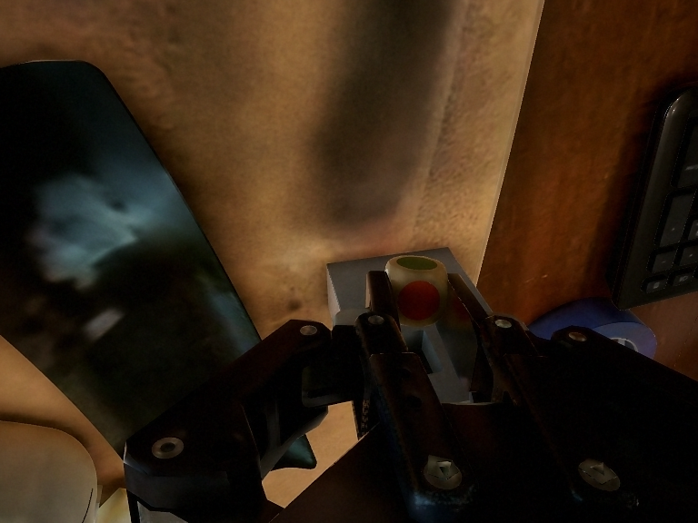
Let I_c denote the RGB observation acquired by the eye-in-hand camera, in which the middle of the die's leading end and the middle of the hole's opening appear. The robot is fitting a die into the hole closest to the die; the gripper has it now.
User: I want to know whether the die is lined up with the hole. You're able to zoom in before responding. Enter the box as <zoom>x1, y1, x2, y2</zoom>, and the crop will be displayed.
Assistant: <zoom>300, 210, 520, 430</zoom>
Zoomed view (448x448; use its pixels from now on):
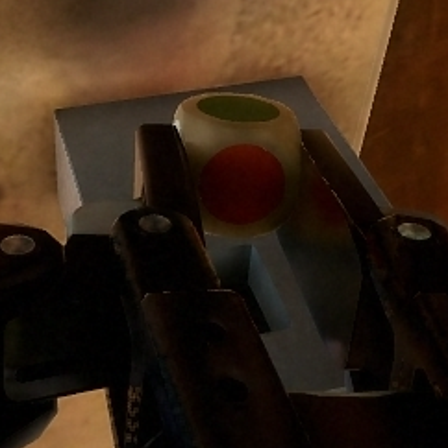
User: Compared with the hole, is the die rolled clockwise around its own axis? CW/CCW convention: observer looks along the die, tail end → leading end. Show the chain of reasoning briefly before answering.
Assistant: Across its leading end, its midline runs from (171, 212) to (281, 216)
Matched to the hole, that would run from (173, 217) to (278, 212)
So it's rolled about 11° clockwise
=> Yes
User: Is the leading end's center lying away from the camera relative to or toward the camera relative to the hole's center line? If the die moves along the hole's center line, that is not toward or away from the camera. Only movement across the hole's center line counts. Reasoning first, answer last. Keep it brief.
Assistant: Leading end at (226, 214), hole at (218, 292)
Gap along the axis ≈ 27.0 mm
Pushed straight in, it lands at (217, 311)
Its miss has a component of 19.0 px toward the camera
Scale that way ≈ 3.68 px/mm
Offset = 19.0 / 3.68 = 5.2 mm
=> Toward
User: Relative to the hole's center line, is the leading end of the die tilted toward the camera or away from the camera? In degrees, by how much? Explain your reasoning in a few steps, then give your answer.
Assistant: If it were straight, the die would be seen about 47° from end-on
It's seen about 66° from end-on
Its tail end leans 66 - 47 = 19° away from the camera, so its leading end points toward the camera
=> Toward, 19°
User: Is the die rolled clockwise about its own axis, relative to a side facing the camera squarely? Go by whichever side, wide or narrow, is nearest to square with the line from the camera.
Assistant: No
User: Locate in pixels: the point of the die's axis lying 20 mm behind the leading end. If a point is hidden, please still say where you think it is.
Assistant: (237, 113)
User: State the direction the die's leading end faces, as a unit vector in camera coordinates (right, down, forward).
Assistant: [-0.05, 0.95, 0.31]
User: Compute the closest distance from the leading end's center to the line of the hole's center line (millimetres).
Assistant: 5.1 mm
